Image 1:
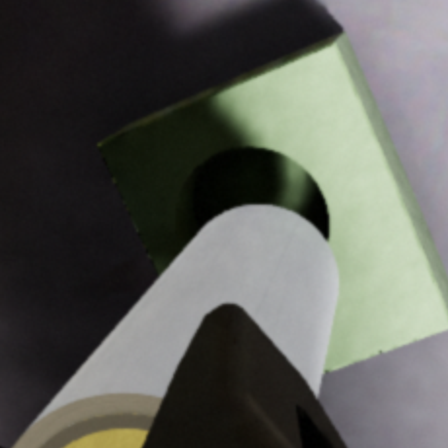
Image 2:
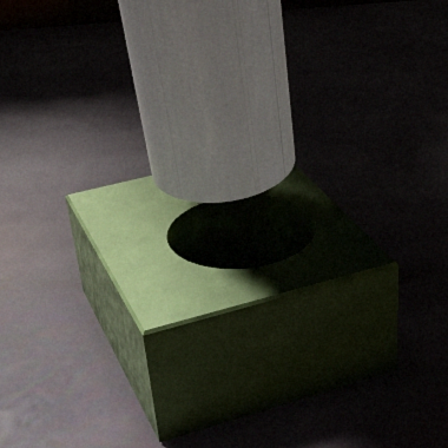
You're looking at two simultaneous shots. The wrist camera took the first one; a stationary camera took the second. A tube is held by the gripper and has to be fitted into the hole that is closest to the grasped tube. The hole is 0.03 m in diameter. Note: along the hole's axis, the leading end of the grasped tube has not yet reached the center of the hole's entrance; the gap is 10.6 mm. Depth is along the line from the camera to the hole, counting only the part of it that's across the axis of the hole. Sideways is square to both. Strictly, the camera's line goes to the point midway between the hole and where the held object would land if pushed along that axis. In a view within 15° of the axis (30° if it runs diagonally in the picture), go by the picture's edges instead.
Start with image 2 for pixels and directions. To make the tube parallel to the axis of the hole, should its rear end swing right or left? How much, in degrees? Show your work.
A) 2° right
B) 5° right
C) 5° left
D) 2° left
Leading end at [223, 164]
30 mm back along its center line: [202, 20]
If it were straight, that would be at [209, 16]
The difference has a component of 7.2 px left
At about 5.43 px/mm, that's 7.2 / 5.43 = 1.3 mm
Its rear end leans asin(1.3 / 30) = 2° that way, so its leading end points right
So: A

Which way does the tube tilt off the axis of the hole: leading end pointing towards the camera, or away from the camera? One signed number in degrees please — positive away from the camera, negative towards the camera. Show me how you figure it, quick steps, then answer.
If it were straight, the tube would be seen about 64° from end-on
It's seen about 61° from end-on
Its rear end leans 64 - 61 = 3° towards the camera, so its leading end points away from the camera
So: 3

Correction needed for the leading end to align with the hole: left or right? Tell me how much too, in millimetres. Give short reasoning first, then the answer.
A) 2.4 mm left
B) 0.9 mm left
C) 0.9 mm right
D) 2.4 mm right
Leading end at [223, 164], hole at [241, 229]
Gap along the axis ≈ 10.6 mm
Pushed straight in, it lands at [227, 210]
Its miss has a component of 12.0 px left
Scale that way ≈ 4.9 px/mm
Offset = 12.0 / 4.9 = 2.4 mm
So: D

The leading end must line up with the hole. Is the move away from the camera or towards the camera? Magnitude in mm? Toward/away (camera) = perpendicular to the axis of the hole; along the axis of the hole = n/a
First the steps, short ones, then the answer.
Image 2: leading end at [223, 164], hole at [241, 229]
Image 1: leading end at [260, 282], hole at [251, 224]
Let g be the gap along the axis, d the offset away from image 2's camera, and s the offset to the right in image 2
s ≈ -2.5 mm
In image 2 it looks 13.4 mm out along the axis: 0.87 g + 0.49 d = 13.4
In image 1 it looks 7.1 mm across the axis (right is positive): 0.61 d - 0.8 s = 7.1
Solving: g = 10.7 mm, d = 8.4 mm
So: towards, 8.4 mm
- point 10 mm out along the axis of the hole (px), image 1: [243, 237]
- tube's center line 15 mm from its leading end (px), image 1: [250, 301]
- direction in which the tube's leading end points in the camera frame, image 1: [0.16, -0.28, 0.95]
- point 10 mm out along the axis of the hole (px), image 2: [237, 185]
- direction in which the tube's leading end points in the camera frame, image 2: [0.10, 0.77, 0.63]
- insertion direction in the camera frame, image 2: [0.06, 0.81, 0.58]
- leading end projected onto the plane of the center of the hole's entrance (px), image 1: [268, 266]
